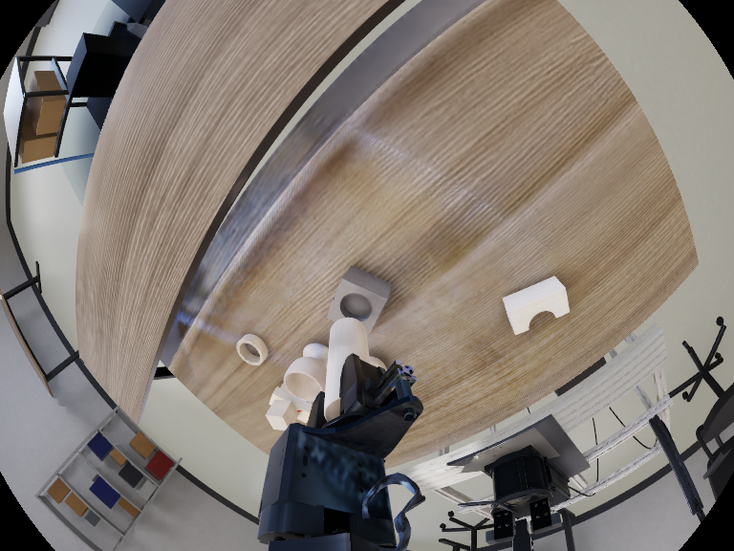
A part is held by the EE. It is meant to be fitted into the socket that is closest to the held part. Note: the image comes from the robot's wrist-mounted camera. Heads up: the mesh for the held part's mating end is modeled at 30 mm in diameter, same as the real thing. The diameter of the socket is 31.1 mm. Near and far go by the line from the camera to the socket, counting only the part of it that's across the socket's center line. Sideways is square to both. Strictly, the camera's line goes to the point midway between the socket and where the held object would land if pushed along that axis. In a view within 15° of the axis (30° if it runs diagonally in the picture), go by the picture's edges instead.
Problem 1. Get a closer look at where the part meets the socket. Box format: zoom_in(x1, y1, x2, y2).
zoom_in(300, 260, 400, 360)
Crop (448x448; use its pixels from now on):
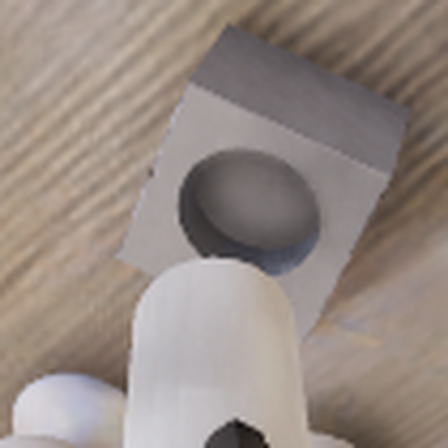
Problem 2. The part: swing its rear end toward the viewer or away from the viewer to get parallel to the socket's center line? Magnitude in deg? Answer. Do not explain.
9° away
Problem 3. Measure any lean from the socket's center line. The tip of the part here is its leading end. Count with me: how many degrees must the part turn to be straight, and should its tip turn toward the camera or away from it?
9 degrees, toward the camera.
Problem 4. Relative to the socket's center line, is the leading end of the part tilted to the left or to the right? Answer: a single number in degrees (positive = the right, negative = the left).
-13
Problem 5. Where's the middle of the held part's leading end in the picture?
(214, 329)
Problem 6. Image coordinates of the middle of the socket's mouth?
(248, 215)
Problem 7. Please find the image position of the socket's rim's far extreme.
(222, 270)
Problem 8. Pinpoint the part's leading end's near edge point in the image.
(242, 261)
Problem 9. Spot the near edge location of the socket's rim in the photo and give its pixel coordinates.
(274, 156)
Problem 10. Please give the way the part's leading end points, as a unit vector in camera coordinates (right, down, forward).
[-0.07, -0.33, 0.94]
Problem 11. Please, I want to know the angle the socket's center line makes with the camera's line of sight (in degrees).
32
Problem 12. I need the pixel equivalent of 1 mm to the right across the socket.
4.8
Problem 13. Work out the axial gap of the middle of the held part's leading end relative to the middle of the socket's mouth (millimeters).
38.3
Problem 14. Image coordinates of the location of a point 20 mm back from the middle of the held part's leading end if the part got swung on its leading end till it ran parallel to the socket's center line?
(186, 392)
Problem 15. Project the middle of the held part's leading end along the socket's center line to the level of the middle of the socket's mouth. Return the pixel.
(259, 228)
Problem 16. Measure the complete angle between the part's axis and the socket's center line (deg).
15
